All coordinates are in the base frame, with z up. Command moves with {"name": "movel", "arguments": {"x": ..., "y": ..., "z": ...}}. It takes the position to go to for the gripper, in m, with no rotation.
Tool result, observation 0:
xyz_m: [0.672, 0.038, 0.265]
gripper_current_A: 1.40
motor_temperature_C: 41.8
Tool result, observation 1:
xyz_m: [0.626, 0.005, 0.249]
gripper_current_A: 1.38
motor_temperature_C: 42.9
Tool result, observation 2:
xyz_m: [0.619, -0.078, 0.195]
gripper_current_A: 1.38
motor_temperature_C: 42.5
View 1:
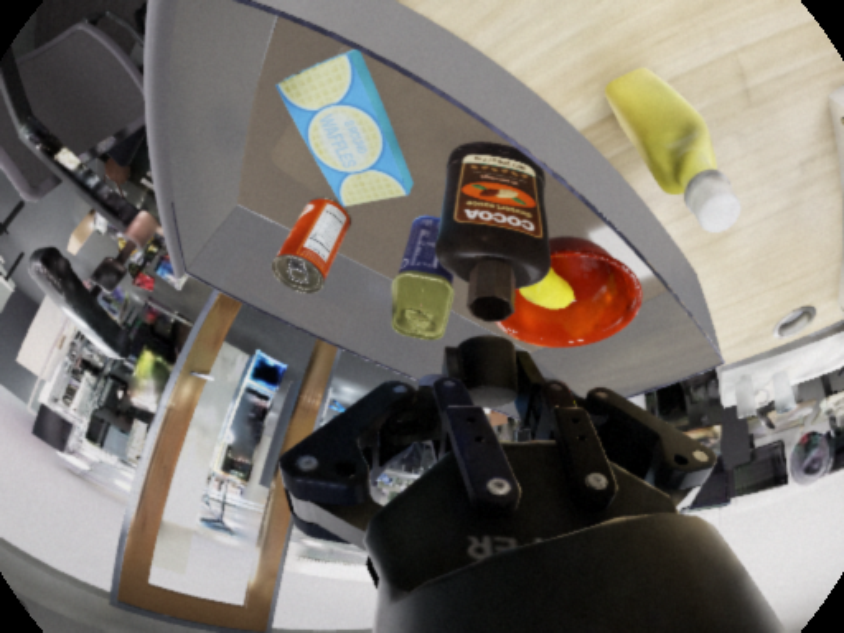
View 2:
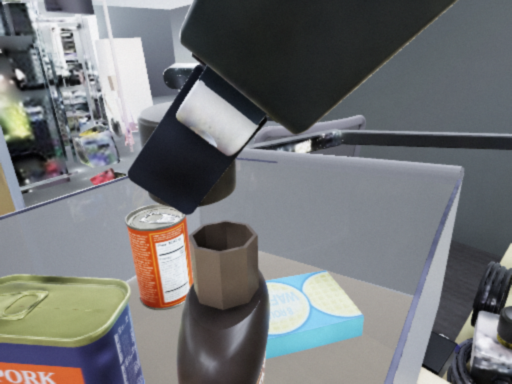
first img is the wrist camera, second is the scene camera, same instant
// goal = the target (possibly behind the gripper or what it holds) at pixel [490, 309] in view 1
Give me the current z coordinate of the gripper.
0.195
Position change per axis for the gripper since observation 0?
[-0.053, -0.116, -0.070]
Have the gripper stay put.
{"name": "movel", "arguments": {"x": 0.619, "y": -0.078, "z": 0.195}}
